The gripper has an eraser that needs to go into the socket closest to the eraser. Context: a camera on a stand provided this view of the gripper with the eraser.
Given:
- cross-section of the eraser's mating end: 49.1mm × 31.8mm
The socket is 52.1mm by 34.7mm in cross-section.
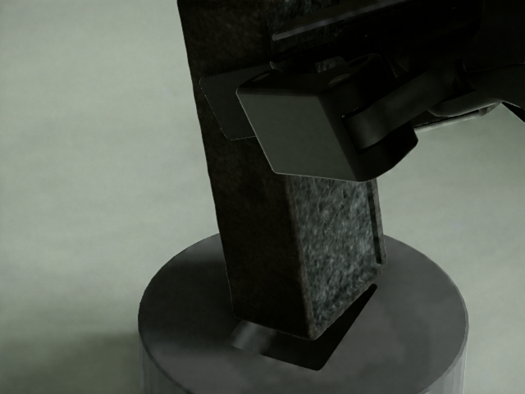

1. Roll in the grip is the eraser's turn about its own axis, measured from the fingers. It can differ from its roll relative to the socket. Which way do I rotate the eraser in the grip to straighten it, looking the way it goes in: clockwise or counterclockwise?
clockwise
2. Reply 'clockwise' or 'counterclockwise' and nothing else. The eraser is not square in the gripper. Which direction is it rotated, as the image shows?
counterclockwise
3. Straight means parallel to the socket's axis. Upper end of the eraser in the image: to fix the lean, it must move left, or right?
right
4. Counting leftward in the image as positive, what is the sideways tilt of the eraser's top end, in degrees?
8°
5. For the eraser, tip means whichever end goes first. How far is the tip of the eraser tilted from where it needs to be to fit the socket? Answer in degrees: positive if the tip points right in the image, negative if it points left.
+8°
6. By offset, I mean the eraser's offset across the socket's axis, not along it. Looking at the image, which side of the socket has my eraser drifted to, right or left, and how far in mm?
Right, 3.1 mm
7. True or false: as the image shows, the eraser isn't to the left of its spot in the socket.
True
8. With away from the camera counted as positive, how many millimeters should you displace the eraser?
-5.3 mm
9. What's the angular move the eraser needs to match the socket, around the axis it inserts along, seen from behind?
11 degrees counterclockwise
